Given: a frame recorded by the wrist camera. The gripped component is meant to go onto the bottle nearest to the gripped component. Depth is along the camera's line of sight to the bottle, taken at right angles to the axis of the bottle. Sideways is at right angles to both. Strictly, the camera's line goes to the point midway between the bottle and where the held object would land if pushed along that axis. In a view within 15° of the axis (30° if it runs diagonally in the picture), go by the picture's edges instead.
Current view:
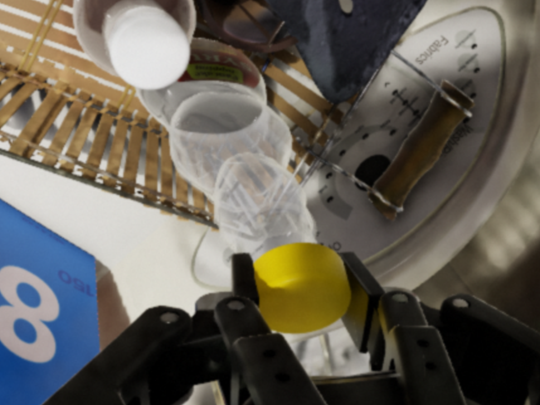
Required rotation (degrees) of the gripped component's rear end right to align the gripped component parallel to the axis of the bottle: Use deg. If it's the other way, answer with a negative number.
13

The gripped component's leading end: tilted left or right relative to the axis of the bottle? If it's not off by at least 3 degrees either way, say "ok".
Right

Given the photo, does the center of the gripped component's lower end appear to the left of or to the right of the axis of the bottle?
Right

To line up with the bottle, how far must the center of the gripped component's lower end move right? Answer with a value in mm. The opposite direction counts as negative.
-3.0
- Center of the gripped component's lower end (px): [296, 274]
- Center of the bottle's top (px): [280, 261]
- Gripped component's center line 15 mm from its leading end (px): [302, 308]
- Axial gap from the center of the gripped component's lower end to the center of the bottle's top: 9.1 mm
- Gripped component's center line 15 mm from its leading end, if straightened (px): [311, 303]
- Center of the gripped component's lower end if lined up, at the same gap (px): [288, 277]
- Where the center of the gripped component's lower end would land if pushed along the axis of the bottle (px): [288, 258]
